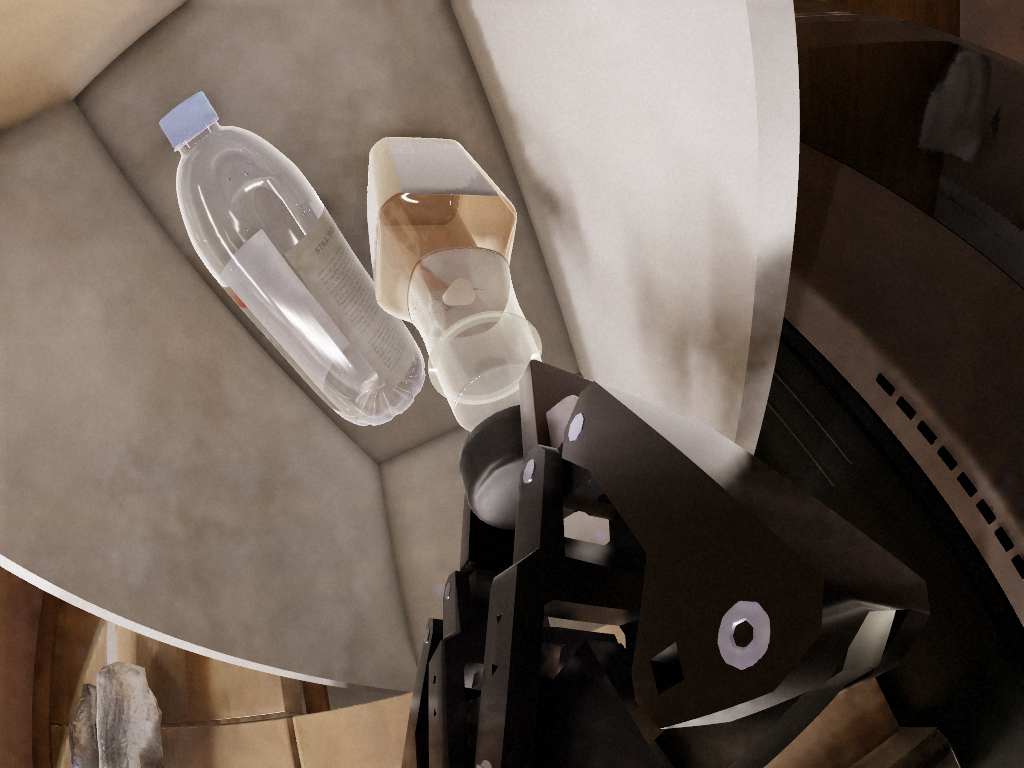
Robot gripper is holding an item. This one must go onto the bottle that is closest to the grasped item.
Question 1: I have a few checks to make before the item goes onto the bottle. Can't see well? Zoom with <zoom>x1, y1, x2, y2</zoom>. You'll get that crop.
<zoom>440, 320, 640, 520</zoom>
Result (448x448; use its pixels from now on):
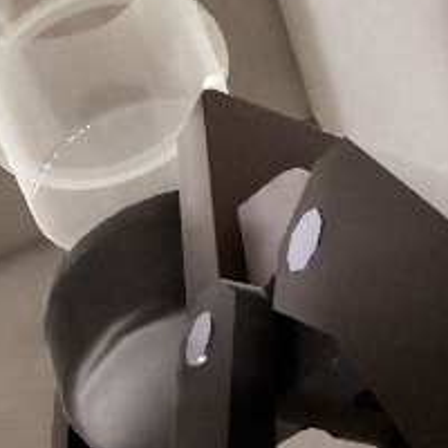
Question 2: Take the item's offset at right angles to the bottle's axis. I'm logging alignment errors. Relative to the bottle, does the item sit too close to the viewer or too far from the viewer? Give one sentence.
It sits too far from the viewer.
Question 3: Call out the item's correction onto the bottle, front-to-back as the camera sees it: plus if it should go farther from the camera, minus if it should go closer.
-8.2 mm
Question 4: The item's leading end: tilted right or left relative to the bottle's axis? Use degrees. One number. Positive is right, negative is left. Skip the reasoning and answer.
+4
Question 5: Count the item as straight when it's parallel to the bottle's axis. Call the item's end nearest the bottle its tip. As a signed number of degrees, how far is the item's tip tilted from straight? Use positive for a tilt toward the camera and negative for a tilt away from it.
-6°
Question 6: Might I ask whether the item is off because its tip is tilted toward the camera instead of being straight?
No
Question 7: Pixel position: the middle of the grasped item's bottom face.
(190, 295)
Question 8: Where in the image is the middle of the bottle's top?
(142, 185)
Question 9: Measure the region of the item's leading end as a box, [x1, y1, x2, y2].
[42, 181, 331, 388]
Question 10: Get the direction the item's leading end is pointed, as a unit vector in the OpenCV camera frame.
[-0.20, -0.62, 0.76]
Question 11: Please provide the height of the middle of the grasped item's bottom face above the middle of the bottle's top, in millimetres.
14.1
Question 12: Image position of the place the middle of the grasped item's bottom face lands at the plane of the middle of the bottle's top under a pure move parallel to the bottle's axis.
(159, 219)
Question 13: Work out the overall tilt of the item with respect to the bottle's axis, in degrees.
8
